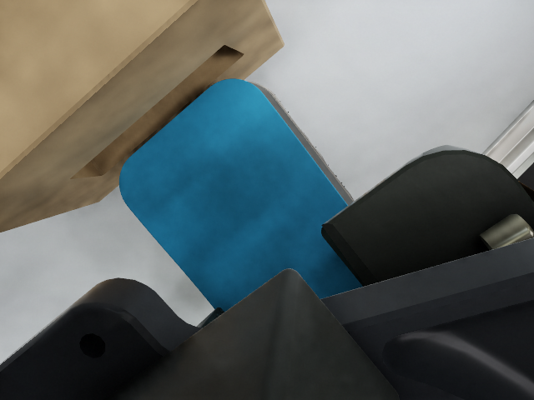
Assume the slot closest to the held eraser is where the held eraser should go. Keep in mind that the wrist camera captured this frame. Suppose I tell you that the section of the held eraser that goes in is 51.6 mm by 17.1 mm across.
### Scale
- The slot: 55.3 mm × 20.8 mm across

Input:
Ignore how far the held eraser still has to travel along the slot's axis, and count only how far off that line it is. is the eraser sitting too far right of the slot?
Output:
yes

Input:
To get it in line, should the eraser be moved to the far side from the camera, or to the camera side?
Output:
To the camera side, 7.4 mm.

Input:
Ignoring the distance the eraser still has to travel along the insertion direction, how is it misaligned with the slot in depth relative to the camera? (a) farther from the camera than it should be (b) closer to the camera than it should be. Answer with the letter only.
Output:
a

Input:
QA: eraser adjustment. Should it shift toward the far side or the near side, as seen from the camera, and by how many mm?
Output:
Near side, 7.4 mm
